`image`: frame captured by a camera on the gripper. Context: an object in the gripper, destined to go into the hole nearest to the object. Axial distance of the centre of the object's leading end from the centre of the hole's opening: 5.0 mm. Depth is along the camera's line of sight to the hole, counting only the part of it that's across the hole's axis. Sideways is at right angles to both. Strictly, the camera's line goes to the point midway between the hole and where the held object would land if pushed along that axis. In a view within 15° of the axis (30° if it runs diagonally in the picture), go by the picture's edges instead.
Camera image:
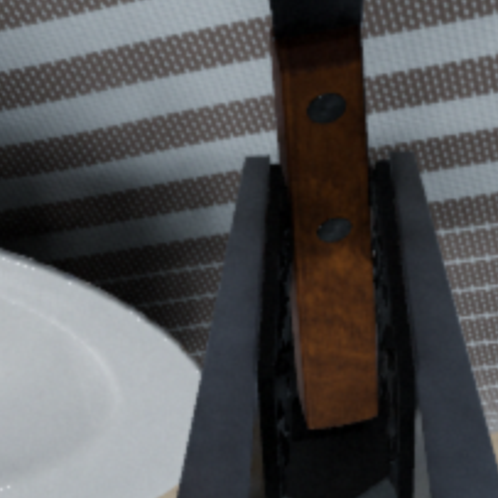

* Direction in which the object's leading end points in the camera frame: [0.10, 0.70, 0.71]
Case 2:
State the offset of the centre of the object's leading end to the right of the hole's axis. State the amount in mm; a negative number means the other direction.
2.8
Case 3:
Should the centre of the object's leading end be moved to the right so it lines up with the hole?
No
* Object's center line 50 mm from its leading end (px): (331, 249)
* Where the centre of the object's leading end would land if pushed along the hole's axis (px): (348, 418)
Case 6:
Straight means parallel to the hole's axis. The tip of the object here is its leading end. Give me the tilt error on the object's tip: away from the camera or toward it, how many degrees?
Away from the camera, 7°
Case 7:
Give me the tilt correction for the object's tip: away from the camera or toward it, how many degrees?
Toward the camera, 7°
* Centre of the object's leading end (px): (341, 406)
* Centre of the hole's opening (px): (329, 413)
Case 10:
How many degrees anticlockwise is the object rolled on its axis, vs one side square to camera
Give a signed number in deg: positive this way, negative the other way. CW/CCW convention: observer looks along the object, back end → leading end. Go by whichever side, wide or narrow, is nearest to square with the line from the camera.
11
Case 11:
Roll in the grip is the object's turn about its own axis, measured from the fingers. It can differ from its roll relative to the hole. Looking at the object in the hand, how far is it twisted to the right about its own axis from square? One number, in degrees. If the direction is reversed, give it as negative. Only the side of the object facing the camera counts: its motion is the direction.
12
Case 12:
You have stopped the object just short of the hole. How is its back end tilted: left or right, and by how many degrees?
Right, 14°
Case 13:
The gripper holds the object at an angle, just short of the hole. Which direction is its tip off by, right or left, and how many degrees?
Left, 14 degrees
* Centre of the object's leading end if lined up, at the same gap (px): (322, 401)
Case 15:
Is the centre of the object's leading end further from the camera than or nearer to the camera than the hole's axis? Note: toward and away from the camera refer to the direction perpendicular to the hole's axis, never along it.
Nearer
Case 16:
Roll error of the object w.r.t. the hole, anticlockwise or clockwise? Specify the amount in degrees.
Anticlockwise, 13°
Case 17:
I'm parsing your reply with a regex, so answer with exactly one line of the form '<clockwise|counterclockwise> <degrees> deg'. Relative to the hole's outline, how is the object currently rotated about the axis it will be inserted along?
counterclockwise 13 deg
